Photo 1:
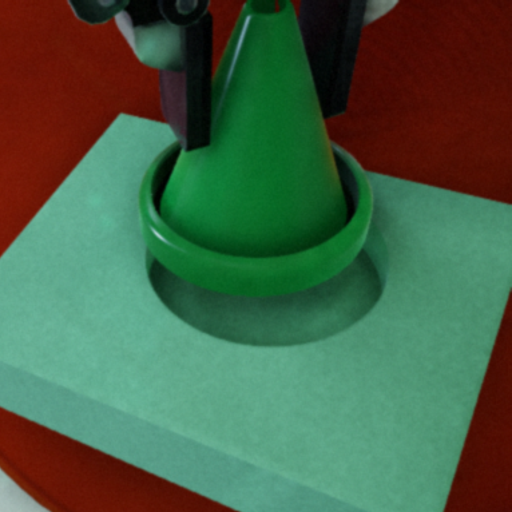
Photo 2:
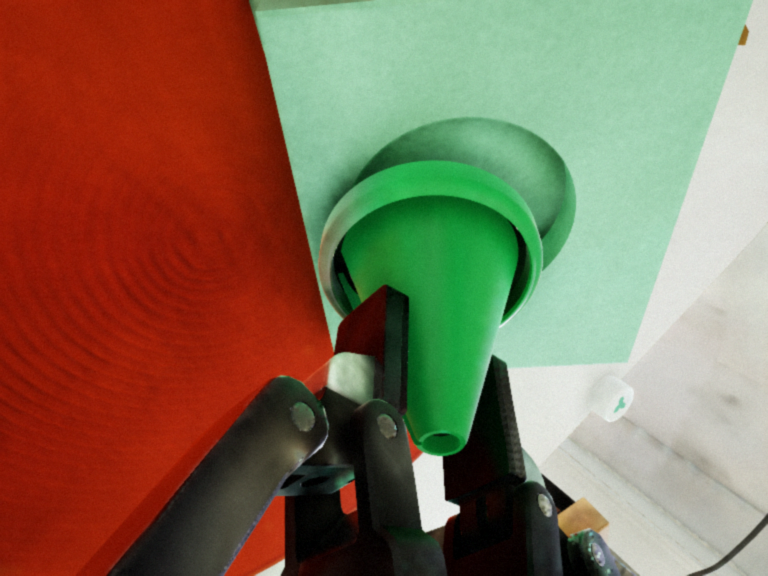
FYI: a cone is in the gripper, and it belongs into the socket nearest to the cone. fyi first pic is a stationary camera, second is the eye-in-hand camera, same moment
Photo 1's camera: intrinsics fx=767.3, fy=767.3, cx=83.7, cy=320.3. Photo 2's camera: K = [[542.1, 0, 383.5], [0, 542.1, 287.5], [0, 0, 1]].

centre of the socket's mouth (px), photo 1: (264, 253)
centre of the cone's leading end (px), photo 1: (250, 214)
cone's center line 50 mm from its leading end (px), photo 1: (262, 73)
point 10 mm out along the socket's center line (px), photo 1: (266, 229)
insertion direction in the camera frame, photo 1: [0.12, 0.64, 0.76]
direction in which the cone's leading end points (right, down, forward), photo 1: [0.10, 0.64, 0.76]
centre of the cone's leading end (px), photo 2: (428, 255)
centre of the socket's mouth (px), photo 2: (459, 224)
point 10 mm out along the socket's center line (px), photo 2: (462, 244)
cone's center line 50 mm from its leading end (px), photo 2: (436, 378)
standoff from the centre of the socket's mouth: 0.4 cm
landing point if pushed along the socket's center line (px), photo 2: (427, 247)
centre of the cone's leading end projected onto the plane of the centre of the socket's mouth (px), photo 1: (250, 224)
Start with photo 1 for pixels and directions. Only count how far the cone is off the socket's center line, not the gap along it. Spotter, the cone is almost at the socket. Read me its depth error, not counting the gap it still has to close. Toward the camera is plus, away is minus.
-13 mm
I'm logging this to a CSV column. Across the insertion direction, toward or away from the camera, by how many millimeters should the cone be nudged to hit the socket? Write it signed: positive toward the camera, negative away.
13
